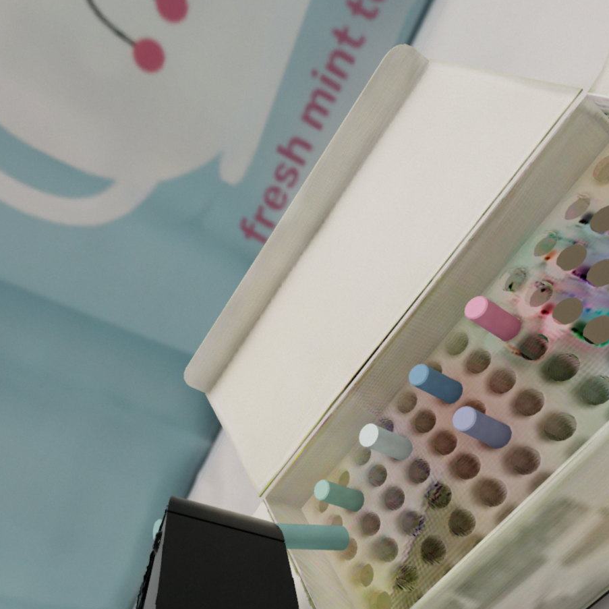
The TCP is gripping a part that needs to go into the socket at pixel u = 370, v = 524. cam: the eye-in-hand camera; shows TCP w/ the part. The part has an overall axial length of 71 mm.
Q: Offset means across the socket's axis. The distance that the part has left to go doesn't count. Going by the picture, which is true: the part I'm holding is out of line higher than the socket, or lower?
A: lower
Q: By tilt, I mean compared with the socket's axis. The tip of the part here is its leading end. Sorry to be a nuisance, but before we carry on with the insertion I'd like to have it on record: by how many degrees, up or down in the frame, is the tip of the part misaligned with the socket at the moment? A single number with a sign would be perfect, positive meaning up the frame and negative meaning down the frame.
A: +11°
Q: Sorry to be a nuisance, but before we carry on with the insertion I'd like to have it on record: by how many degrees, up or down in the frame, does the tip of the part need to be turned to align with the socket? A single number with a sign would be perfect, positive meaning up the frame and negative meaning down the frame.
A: -11°
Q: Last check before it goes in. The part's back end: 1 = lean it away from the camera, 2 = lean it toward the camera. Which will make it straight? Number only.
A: 2
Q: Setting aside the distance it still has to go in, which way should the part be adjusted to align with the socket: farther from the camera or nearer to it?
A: Farther
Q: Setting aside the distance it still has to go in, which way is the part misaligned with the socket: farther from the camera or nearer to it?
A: Nearer
